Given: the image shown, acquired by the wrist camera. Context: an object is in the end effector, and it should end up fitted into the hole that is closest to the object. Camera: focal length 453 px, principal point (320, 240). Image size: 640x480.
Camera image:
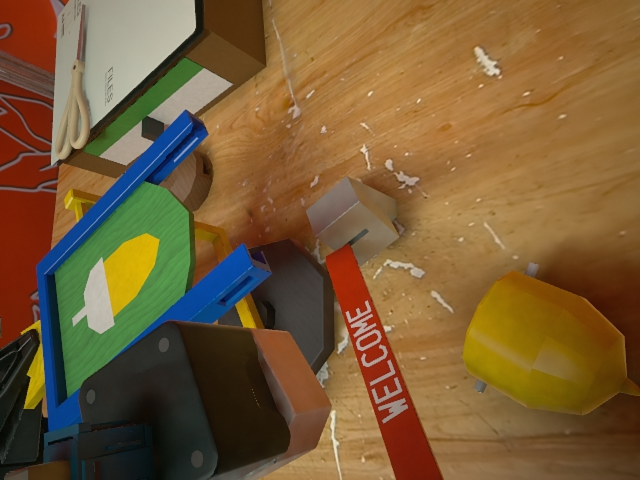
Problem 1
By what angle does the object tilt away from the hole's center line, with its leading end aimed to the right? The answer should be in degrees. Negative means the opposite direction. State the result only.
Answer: 1
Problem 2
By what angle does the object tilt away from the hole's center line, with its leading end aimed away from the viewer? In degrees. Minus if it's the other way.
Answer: 0
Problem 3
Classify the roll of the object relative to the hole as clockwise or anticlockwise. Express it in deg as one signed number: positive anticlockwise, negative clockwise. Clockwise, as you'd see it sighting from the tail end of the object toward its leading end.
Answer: -9
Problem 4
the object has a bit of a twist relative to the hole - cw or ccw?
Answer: cw
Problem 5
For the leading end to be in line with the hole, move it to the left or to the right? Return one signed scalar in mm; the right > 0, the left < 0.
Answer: 13.1
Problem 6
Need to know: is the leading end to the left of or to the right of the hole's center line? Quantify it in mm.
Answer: Left, 13.1 mm
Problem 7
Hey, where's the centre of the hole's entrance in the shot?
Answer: (355, 239)
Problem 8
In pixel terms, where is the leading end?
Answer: (337, 250)
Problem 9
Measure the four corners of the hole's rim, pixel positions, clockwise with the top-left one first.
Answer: (342, 246), (365, 228), (369, 231), (346, 249)
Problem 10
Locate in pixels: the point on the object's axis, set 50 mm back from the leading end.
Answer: (360, 314)
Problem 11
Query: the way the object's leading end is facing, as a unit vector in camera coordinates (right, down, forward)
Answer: [-0.22, -0.66, 0.72]
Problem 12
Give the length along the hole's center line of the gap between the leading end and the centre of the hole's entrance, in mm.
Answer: 3.1 mm
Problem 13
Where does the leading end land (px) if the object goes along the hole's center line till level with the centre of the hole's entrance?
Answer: (335, 246)
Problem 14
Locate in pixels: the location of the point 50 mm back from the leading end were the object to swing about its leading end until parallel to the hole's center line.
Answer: (362, 313)
